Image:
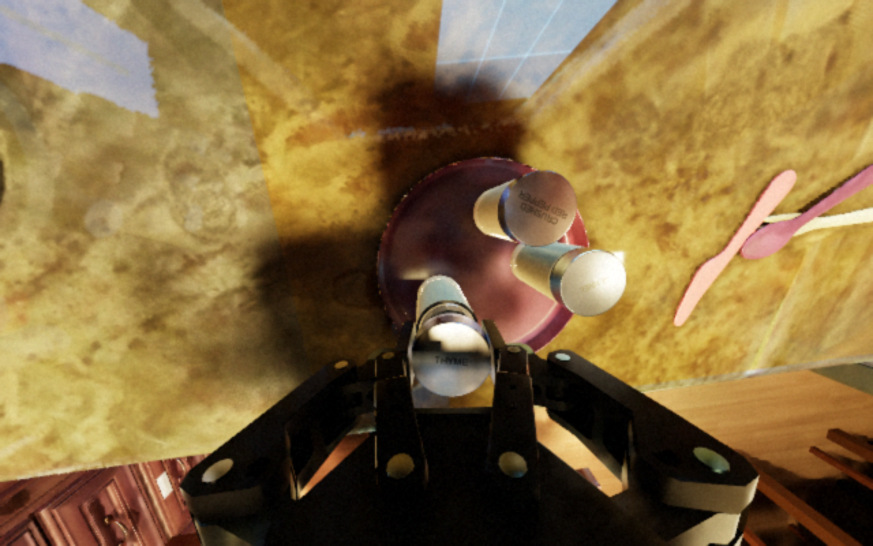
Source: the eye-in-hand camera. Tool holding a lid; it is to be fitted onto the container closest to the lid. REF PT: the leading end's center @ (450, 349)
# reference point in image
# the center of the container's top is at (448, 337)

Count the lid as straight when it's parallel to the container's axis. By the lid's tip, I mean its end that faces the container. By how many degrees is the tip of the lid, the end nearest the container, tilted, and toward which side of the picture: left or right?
5° to the right
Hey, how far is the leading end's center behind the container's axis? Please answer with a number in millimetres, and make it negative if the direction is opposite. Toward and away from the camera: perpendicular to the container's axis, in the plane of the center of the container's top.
-1.7
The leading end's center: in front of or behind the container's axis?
in front
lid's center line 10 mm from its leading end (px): (451, 358)
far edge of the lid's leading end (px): (458, 382)
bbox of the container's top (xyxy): [420, 310, 477, 363]
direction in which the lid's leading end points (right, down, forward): [0.03, -0.19, 0.98]
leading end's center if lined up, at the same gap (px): (452, 351)
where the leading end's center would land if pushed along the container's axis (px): (447, 335)
